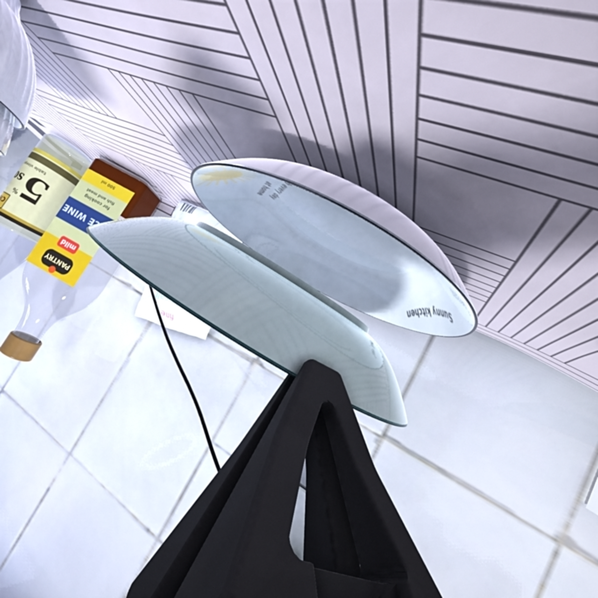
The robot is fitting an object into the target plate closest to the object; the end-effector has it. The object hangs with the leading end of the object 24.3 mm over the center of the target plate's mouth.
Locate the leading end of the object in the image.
[284, 277]
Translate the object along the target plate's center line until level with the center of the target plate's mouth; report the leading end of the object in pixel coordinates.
[304, 242]
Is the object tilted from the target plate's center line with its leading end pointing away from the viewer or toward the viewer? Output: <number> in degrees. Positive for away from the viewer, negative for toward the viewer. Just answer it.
-6
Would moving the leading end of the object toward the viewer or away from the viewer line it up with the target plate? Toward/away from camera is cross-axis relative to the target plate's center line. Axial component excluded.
away
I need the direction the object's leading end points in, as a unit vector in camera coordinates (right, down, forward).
[0.53, -0.85, 0.02]
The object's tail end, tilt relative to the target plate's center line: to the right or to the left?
left
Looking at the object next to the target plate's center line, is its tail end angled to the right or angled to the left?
left
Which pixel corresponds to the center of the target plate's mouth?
[324, 264]
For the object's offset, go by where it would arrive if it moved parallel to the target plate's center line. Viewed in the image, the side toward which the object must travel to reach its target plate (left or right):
Right
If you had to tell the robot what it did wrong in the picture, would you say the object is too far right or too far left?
I'd say it's too far left.
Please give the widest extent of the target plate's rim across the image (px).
317
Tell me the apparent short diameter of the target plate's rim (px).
83
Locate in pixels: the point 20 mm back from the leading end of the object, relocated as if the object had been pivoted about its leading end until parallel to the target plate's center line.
[268, 307]
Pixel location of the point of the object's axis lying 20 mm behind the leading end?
[266, 306]
